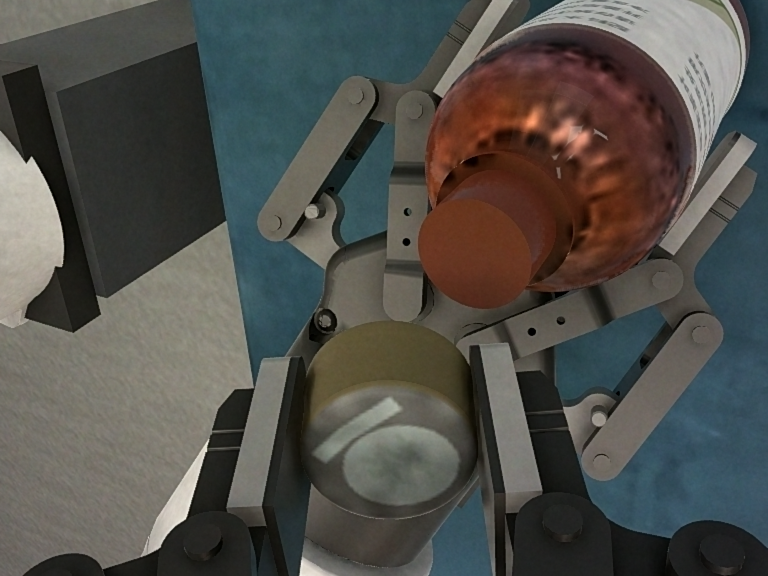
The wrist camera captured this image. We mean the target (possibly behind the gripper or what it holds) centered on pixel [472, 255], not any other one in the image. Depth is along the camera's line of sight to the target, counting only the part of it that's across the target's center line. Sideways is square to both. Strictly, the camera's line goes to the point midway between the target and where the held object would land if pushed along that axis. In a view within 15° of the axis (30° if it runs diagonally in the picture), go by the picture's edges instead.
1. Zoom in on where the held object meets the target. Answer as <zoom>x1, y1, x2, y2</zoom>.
<zoom>150, 90, 590, 530</zoom>
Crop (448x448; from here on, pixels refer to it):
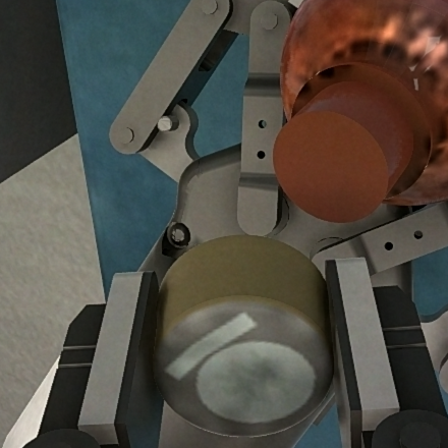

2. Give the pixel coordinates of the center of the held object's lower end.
(244,306)

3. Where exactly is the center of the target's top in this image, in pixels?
(328,168)

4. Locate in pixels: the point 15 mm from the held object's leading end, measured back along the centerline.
(243,363)

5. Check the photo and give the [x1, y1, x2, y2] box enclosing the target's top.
[272, 110, 389, 223]

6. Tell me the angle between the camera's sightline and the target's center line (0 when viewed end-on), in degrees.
35°

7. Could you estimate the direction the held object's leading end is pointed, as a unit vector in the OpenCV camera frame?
[0.02, -0.50, 0.86]

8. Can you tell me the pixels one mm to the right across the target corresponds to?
5.0

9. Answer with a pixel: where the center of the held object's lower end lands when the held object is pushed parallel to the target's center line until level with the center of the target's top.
(318,216)

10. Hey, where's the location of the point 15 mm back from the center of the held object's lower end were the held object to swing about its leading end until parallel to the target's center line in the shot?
(202,357)

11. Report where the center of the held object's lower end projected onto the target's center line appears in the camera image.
(252,254)

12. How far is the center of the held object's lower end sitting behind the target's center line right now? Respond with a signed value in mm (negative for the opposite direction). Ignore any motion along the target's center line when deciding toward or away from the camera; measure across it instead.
10.9

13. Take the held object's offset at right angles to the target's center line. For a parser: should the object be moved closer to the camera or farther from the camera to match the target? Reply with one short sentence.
It should be moved closer to the camera.

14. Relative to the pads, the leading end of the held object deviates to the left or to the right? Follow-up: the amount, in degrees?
0°

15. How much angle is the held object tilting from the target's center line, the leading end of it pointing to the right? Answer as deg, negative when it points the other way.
-22

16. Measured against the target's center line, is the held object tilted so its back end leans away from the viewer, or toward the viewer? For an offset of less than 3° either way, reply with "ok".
Toward

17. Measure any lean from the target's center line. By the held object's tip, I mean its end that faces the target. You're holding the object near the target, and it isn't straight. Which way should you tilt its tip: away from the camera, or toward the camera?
toward
